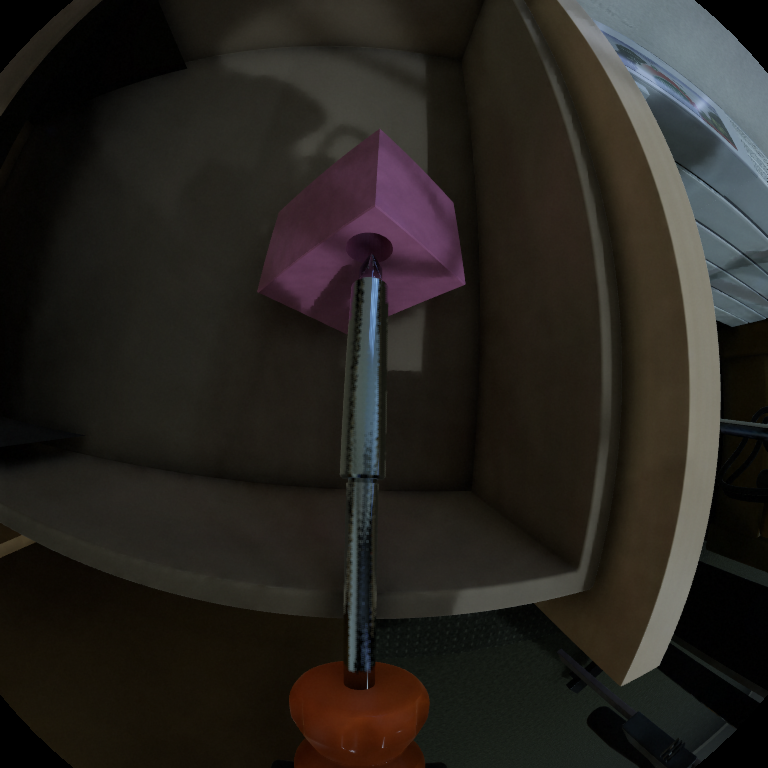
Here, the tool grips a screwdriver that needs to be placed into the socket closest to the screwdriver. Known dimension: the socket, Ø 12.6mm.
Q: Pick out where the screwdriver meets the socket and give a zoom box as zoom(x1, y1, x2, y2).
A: zoom(300, 220, 440, 360)
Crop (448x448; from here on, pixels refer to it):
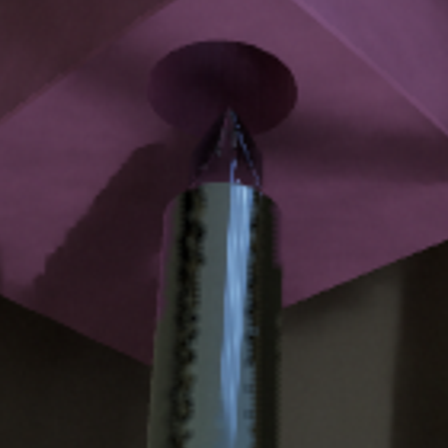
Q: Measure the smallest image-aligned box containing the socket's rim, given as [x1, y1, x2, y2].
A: [145, 40, 297, 139]
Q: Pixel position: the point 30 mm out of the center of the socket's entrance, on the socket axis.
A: x=204, y=415
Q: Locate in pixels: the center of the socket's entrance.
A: x=221, y=92
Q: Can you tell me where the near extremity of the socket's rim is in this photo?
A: x=224, y=40
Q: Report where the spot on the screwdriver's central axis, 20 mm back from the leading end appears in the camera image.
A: x=219, y=309
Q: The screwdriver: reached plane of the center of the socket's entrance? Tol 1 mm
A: yes
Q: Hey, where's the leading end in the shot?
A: x=229, y=111
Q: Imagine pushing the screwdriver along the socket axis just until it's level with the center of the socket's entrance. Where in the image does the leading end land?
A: x=229, y=108
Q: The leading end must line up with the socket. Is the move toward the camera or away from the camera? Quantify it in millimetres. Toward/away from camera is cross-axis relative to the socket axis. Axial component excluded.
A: toward, 2.1 mm
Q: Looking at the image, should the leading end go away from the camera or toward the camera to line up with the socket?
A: toward
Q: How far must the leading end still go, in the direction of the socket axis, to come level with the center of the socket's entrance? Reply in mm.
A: 0.3 mm
